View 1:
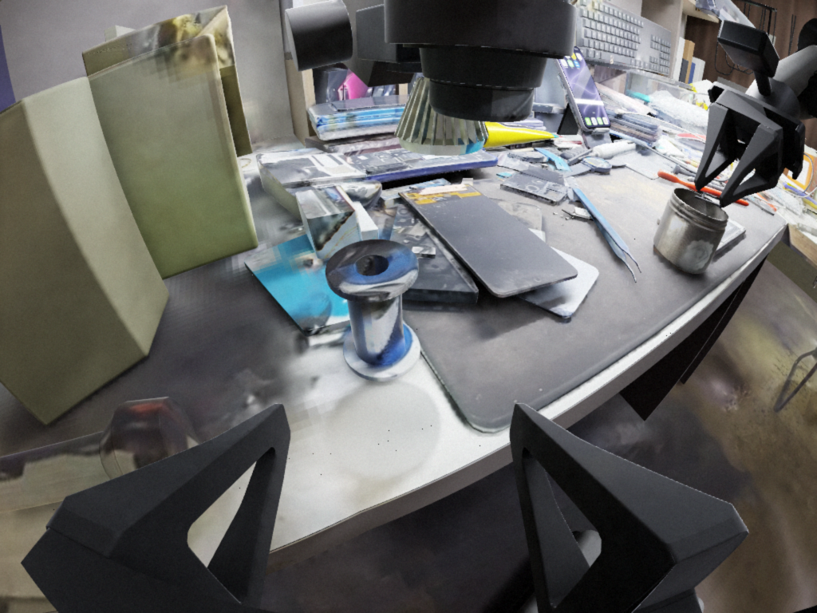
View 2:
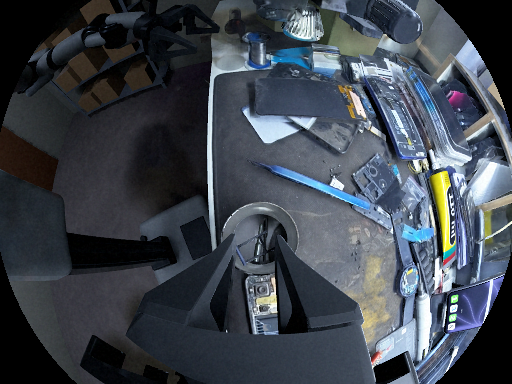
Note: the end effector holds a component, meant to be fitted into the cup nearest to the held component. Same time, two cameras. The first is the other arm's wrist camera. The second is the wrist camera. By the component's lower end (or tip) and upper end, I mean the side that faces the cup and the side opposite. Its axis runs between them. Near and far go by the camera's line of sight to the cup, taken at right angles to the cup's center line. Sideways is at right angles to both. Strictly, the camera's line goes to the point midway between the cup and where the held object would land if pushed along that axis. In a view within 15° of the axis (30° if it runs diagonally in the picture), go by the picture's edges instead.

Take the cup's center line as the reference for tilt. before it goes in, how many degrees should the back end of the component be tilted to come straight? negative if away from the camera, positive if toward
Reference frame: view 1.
-12°
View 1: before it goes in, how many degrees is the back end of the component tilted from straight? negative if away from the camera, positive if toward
+12°
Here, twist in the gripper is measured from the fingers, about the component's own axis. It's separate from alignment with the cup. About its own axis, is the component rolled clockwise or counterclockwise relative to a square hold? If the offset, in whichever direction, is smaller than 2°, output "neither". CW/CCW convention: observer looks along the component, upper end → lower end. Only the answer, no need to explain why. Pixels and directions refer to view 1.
Counterclockwise
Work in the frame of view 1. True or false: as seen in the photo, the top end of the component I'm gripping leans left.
True
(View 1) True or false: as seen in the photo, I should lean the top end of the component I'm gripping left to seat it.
False
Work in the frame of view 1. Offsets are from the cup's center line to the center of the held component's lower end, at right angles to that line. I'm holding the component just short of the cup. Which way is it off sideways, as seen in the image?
Right.
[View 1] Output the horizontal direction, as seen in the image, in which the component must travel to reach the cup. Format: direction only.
left
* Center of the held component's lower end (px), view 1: [708, 199]
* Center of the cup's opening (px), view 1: [701, 203]
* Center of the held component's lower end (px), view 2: [255, 248]
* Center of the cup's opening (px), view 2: [259, 239]
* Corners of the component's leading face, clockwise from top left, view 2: [233, 246], [266, 230], [277, 249], [243, 266]
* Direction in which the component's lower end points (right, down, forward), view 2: [0.01, 0.47, 0.88]
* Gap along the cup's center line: 5.2 mm
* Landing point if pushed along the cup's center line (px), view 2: [255, 247]
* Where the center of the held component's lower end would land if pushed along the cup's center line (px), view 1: [706, 204]
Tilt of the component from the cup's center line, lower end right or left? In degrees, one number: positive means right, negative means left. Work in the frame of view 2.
0
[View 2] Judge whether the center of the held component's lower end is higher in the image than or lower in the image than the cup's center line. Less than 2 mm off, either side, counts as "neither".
Lower
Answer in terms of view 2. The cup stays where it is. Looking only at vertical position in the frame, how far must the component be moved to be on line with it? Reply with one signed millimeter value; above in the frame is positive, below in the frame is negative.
+6.3 mm
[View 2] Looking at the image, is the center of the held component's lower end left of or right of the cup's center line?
Left
